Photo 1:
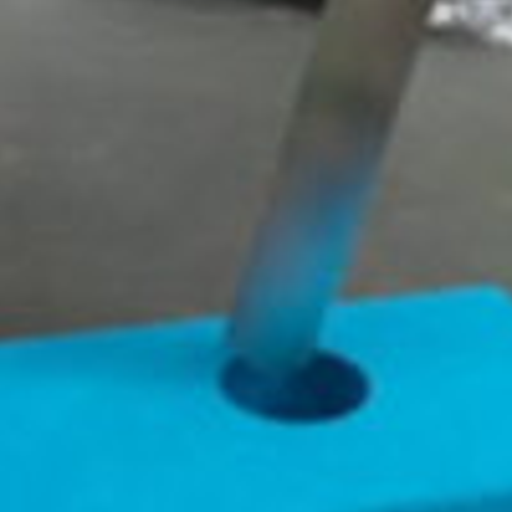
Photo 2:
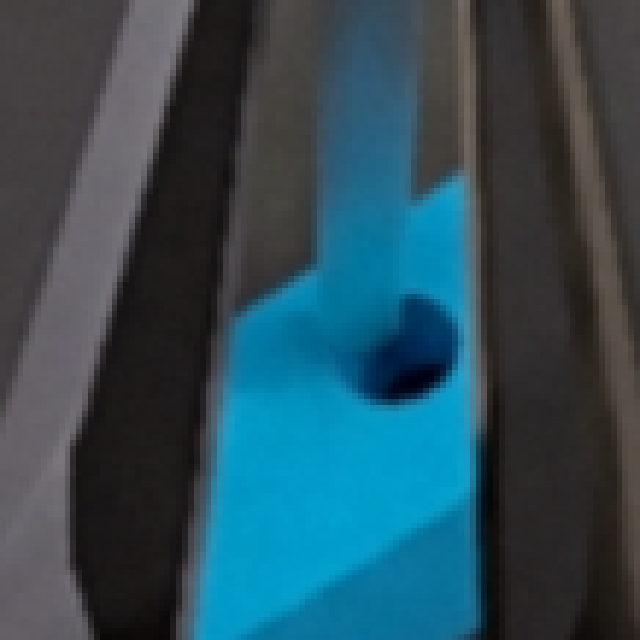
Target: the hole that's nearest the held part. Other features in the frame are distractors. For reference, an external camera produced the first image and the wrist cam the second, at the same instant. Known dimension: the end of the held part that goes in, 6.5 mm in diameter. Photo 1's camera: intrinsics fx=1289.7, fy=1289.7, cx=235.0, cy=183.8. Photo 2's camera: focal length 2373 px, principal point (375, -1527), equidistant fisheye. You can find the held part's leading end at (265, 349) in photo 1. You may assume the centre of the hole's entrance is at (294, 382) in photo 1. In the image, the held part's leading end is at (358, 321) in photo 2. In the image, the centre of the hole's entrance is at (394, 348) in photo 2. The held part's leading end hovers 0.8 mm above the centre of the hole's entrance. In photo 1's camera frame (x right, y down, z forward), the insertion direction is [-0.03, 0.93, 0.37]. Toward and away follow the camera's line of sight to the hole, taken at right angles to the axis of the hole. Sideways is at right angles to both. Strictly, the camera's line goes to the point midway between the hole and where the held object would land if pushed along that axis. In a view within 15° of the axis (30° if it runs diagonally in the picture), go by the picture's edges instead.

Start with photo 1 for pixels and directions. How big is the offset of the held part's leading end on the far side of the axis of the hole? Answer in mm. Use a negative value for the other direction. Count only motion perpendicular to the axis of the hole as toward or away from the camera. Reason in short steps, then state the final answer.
Photo 1: bottom at (265, 349), hole at (294, 382)
Photo 2: bottom at (358, 321), hole at (394, 348)
Let g be the gap along the axis, d the offset away from photo 1's camera, and s the offset to the right in photo 1
s ≈ -2.1 mm
In photo 1 it looks 2.2 mm out along the axis: 0.86 g + 0.5 d + 0.01 s = 2.2
In photo 2 it looks 3.4 mm out along the axis: 0.45 g + 0.87 d - 0.21 s = 3.4
Solving: g = 0.9 mm, d = 3.0 mm
Final answer: 3.0

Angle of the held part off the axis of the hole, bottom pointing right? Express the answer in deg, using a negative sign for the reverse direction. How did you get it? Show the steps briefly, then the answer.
Bottom at (265, 349)
20 mm back along its center line: (348, 100)
If it were straight, that would be at (278, 82)
The difference has a component of 70.7 px right
At about 15.29 px/mm, that's 70.7 / 15.29 = 4.6 mm
Its rear end leans asin(4.6 / 20) = 13° that way, so its bottom points left
Final answer: -13

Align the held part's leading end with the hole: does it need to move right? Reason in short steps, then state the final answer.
Bottom at (265, 349), hole at (294, 382)
Gap along the axis ≈ 0.8 mm
Pushed straight in, it lands at (265, 359)
Its miss has a component of 30.0 px left
Scale that way ≈ 14.14 px/mm
Offset = 30.0 / 14.14 = 2.1 mm
Final answer: yes
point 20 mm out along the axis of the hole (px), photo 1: (309, 109)
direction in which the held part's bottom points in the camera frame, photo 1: [-0.26, 0.86, 0.43]
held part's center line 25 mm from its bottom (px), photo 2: (363, 194)
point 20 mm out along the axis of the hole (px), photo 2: (334, 250)
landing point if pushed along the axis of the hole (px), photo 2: (361, 324)
